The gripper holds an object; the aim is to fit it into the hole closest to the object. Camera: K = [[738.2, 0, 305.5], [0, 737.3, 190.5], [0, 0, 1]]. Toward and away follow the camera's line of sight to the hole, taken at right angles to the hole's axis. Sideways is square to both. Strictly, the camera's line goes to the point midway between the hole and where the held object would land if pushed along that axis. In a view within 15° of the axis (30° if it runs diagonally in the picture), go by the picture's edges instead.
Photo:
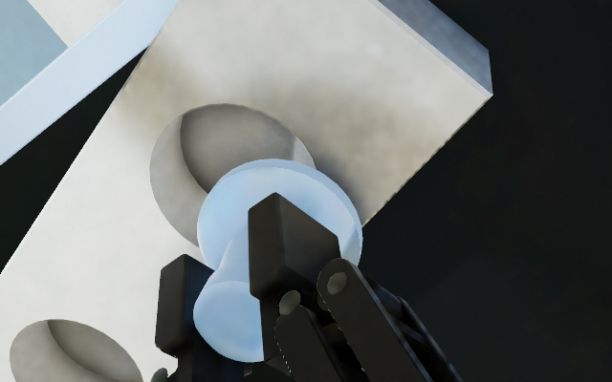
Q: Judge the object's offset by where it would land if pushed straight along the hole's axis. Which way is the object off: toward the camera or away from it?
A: Away from the camera, 4.9 mm.
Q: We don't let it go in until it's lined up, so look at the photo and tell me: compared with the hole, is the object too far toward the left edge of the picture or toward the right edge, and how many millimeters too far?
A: Toward the right edge, 13.6 mm
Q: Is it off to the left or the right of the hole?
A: right
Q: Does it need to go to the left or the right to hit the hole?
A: left
